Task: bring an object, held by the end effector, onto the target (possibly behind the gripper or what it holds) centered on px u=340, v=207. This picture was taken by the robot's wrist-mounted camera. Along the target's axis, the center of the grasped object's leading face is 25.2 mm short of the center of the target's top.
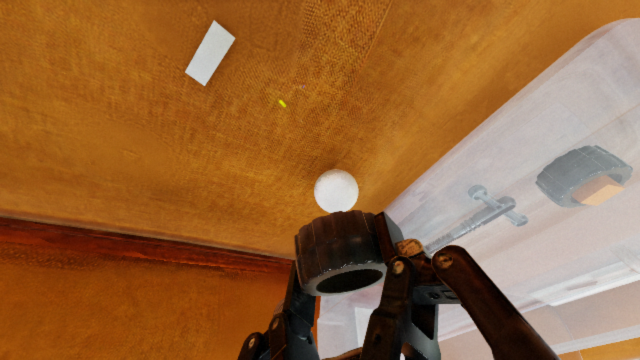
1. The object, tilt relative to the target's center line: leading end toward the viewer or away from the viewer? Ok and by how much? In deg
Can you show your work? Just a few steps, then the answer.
Leading end at (338, 234)
30 mm back along its center line: (348, 279)
If it were straight, that would be at (348, 276)
The difference has a component of 3.2 px away from the viewer
At about 0.75 px/mm, that's 3.2 / 0.75 = 4.3 mm
Its back end leans asin(4.3 / 30) = 8° that way, so its leading end points toward the viewer
Answer: Toward, 8°
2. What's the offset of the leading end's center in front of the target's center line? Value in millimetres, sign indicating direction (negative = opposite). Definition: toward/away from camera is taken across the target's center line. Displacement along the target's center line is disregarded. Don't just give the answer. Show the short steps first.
Leading end at (338, 234), target at (340, 207)
Gap along the axis ≈ 25.2 mm
Pushed straight on, it lands at (331, 206)
Its miss has a component of 2.7 px toward the viewer
Scale that way ≈ 0.85 px/mm
Offset = 2.7 / 0.85 = 3.2 mm
Answer: 3.2
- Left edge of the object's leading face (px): (294, 244)
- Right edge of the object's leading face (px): (382, 223)
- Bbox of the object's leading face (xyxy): [293, 208, 381, 253]
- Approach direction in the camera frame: [-0.14, -0.65, 0.74]
